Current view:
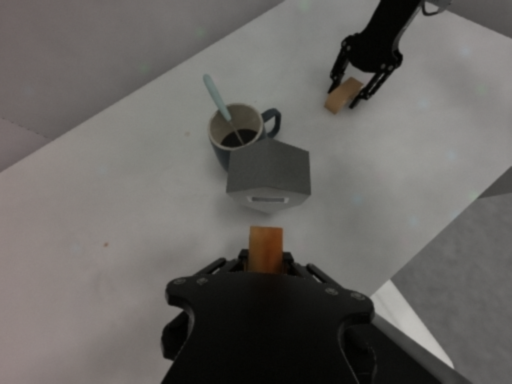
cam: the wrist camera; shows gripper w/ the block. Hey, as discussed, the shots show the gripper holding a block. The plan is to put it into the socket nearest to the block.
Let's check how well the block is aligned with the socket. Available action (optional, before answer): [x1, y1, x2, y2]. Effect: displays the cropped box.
[180, 160, 320, 300]
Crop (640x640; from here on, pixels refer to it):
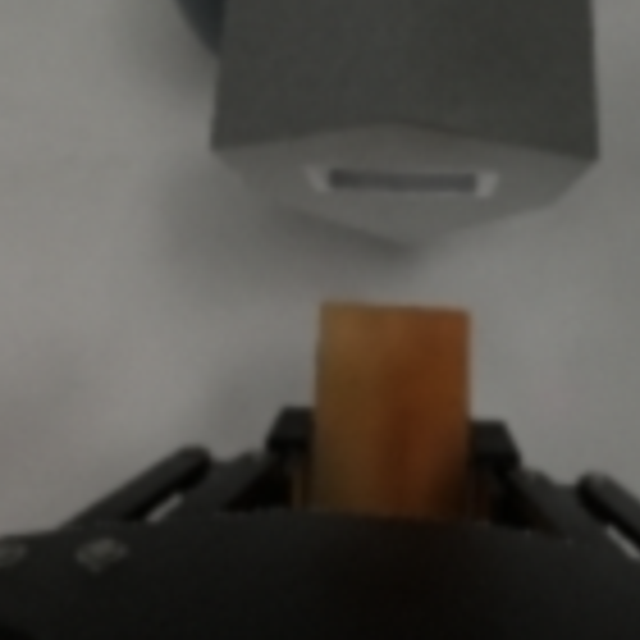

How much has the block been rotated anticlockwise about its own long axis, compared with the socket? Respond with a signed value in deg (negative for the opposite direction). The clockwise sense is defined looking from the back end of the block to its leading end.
0

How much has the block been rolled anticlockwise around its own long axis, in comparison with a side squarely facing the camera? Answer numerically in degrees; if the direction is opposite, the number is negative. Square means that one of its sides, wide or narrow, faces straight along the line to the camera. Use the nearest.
1

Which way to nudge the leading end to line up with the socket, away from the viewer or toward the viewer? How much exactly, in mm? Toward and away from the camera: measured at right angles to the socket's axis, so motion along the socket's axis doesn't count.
Can't tell exactly from this view: somewhere between 3 mm away and 22 mm away. A closer look or another angle would help.
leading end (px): (395, 306)
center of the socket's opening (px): (400, 182)
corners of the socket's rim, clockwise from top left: (317, 168), (484, 174), (476, 194), (328, 189)
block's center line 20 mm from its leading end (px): (391, 411)
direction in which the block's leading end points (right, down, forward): [0.05, -0.96, 0.27]
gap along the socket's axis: 28 mm
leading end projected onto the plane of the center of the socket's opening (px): (399, 175)
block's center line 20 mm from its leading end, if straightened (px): (391, 411)
